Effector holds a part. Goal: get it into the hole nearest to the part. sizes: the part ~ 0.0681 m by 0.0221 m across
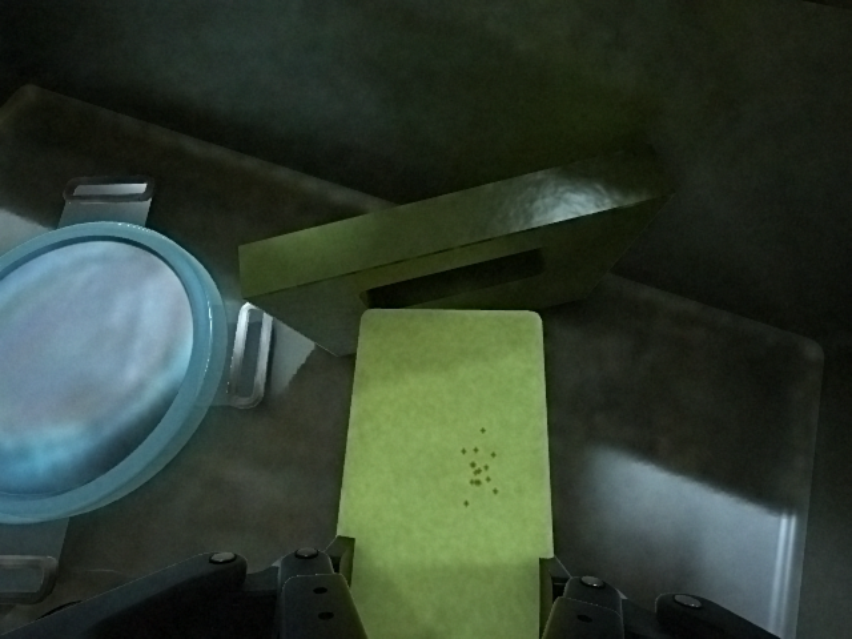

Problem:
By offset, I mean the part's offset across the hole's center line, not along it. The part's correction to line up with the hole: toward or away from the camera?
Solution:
Toward
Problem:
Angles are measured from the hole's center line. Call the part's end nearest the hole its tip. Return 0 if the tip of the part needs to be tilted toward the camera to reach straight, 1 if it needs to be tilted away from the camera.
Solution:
0
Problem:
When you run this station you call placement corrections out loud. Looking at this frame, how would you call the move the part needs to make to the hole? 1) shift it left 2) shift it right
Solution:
2
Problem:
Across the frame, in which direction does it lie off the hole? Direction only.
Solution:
left
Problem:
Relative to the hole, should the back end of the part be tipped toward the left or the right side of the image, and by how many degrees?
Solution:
Toward the right side, 15 degrees
